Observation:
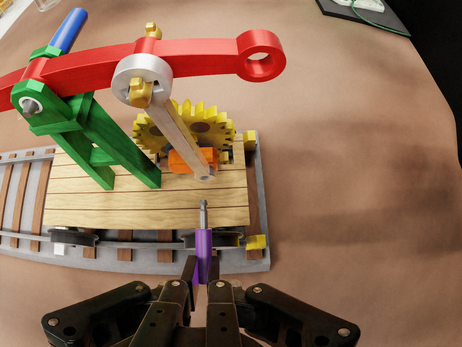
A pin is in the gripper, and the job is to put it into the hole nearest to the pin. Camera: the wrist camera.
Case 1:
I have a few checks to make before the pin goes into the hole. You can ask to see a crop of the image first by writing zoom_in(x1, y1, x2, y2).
zoom_in(140, 130, 240, 230)
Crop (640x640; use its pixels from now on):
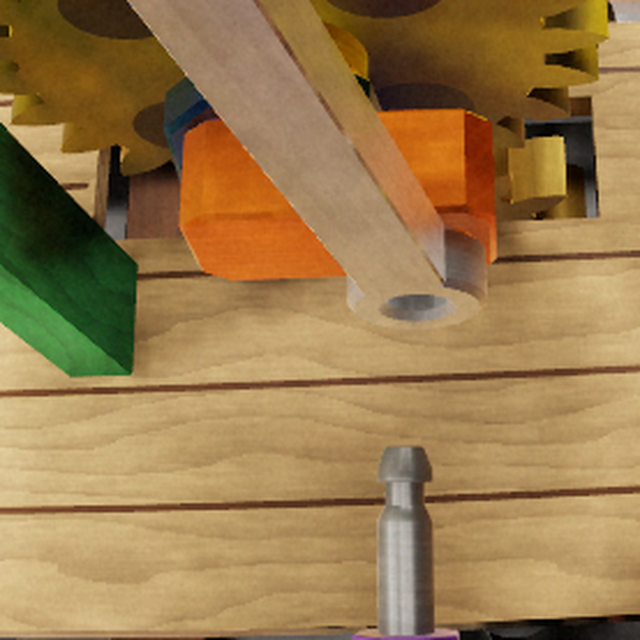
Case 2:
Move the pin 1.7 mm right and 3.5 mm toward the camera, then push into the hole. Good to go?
Not yet. Tilt the pin's back end 13° toward the camera, pivoting on its leading end. Then make that move, and slide it straight in.
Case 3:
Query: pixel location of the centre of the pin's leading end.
(404, 446)
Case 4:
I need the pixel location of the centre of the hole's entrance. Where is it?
(417, 307)
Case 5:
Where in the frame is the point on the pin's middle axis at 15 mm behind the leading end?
(405, 588)
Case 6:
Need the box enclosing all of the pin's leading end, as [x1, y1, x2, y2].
[379, 445, 429, 446]
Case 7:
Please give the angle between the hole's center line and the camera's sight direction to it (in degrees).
71°
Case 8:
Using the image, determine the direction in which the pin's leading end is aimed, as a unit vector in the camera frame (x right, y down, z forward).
[-0.01, -0.99, 0.13]
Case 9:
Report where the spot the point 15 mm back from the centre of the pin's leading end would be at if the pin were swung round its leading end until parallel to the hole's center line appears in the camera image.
(408, 586)
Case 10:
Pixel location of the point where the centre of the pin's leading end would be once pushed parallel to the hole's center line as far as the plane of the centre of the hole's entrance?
(401, 318)
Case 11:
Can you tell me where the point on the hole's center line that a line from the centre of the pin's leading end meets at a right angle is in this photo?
(420, 437)
